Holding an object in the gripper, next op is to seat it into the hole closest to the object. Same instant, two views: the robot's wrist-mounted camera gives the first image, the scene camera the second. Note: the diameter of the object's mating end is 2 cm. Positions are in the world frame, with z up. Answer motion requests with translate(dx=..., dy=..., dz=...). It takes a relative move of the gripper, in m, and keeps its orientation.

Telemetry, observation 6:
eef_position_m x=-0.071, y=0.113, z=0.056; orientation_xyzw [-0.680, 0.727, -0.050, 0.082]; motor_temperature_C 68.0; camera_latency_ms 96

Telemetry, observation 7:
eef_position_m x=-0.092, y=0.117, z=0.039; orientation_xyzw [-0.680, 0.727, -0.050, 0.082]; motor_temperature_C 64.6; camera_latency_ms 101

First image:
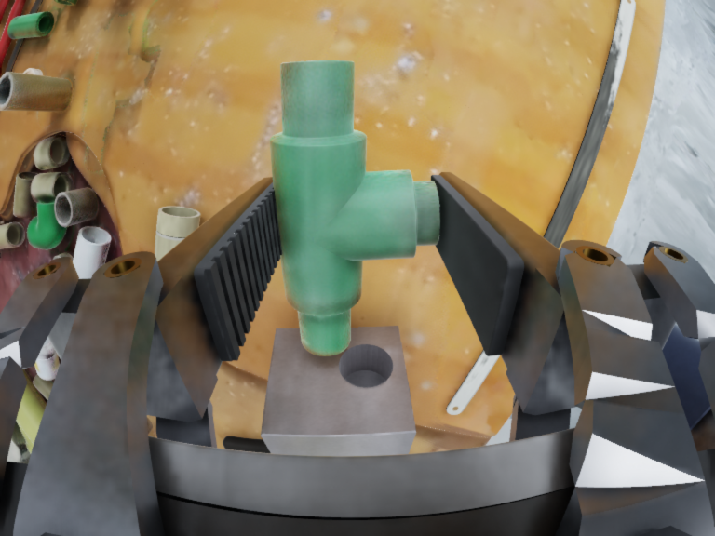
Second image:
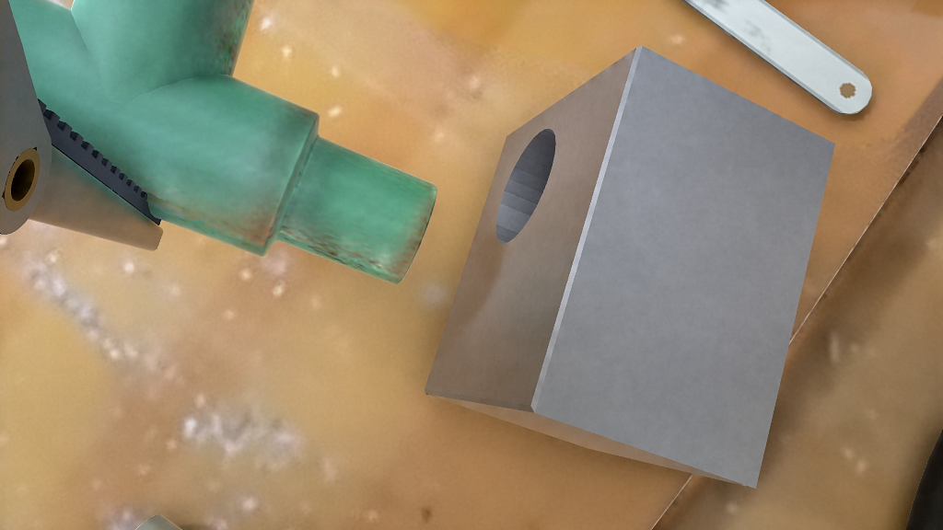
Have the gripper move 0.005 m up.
translate(dx=0.000, dy=0.000, dz=0.005)

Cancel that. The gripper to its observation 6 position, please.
translate(dx=0.021, dy=-0.004, dz=0.017)
